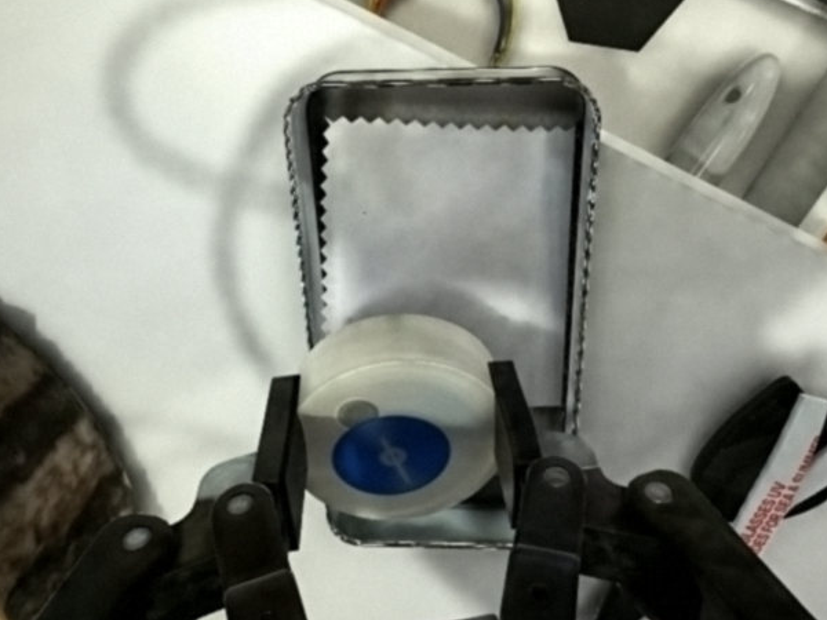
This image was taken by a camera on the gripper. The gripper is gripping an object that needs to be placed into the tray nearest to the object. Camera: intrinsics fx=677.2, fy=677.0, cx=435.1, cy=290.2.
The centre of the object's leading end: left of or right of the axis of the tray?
Left
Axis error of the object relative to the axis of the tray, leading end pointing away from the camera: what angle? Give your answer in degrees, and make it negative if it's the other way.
-8
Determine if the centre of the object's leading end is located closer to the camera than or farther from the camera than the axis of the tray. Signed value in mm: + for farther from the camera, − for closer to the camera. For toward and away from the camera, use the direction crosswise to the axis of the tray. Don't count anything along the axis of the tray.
7.9
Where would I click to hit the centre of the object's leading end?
[397, 394]
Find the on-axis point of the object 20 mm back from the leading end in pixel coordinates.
[401, 448]
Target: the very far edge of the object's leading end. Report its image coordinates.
[385, 465]
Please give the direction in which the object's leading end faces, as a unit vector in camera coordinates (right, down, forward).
[-0.10, -0.55, 0.83]
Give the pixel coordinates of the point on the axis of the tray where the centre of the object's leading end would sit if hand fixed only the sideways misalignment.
[441, 375]
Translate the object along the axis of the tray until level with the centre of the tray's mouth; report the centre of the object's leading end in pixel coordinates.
[402, 368]
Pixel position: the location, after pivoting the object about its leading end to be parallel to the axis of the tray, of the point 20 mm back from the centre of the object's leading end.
[388, 438]
